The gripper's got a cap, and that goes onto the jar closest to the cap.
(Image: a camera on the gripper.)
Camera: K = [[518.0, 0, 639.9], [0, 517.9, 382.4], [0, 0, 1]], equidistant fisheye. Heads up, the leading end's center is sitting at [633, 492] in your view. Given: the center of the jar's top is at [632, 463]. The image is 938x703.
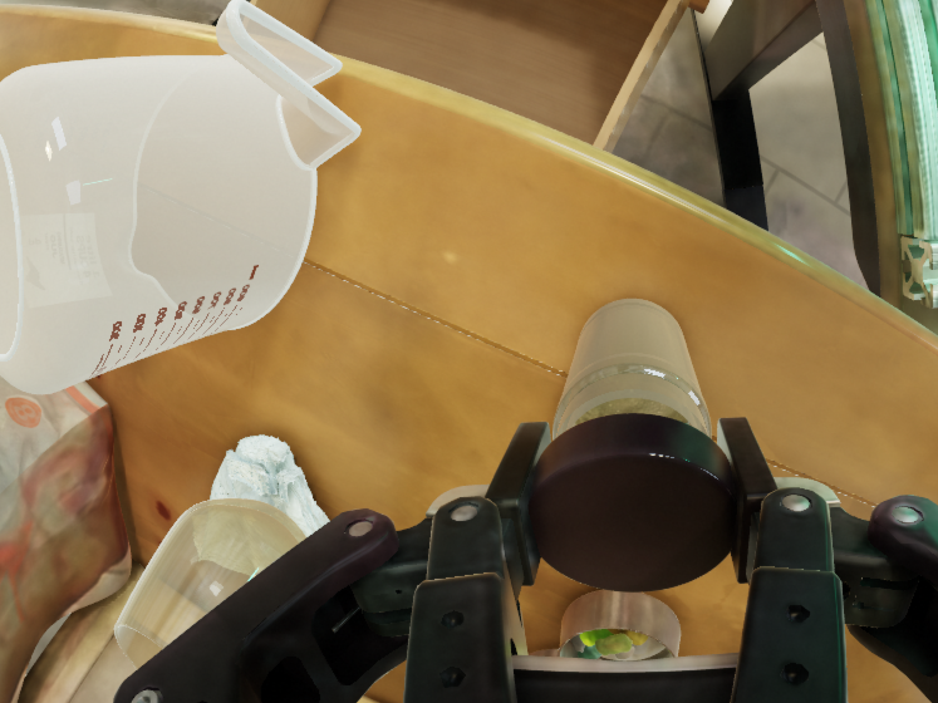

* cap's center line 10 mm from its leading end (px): [633, 527]
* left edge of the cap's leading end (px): [533, 491]
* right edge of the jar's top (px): [712, 461]
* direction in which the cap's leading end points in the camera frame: [-0.01, -0.55, 0.83]
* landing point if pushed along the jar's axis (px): [633, 463]
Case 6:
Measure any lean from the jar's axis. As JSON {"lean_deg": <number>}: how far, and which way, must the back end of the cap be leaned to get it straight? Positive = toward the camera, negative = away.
{"lean_deg": 11}
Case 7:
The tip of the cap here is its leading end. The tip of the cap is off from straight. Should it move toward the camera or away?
away
